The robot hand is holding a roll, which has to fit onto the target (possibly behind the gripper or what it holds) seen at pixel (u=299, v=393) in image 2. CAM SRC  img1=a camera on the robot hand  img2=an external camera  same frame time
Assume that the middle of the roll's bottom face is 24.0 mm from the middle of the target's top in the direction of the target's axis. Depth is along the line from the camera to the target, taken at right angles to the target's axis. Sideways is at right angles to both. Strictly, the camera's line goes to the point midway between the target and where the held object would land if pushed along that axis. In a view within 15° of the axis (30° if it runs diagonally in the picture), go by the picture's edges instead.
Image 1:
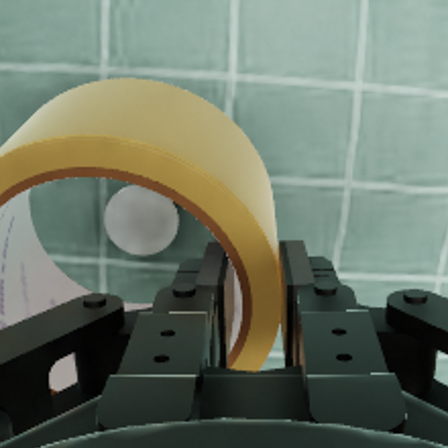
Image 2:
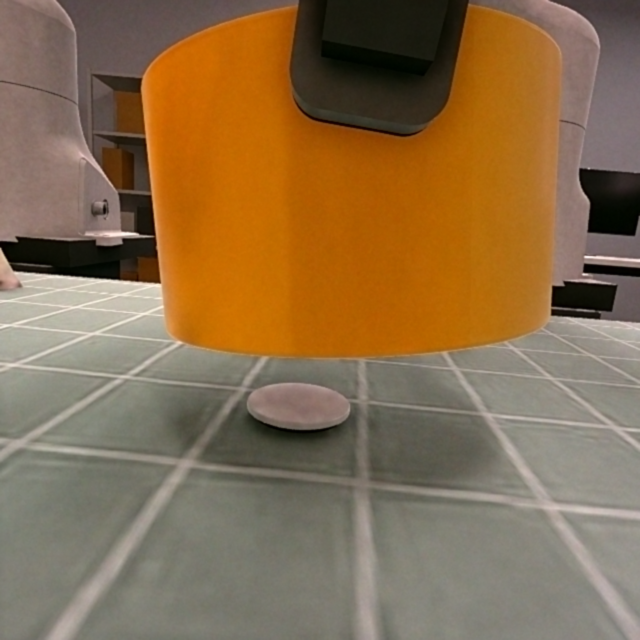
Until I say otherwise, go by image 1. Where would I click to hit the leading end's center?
(133, 213)
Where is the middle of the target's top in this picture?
(140, 223)
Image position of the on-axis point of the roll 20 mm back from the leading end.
(123, 242)
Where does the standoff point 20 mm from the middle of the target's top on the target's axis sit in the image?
(133, 243)
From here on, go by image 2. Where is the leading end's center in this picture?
(351, 314)
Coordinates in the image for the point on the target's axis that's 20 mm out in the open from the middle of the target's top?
(304, 324)
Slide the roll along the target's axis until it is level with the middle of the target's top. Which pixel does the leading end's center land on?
(344, 399)
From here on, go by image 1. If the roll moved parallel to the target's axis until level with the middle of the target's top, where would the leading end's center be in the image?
(141, 191)
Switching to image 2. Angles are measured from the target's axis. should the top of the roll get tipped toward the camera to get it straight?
yes
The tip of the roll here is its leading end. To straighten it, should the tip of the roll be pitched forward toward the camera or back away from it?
The tip should be pitched back away from the camera.
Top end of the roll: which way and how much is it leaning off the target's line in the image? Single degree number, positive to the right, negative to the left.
-7°
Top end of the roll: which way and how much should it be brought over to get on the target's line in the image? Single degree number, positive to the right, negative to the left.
7°
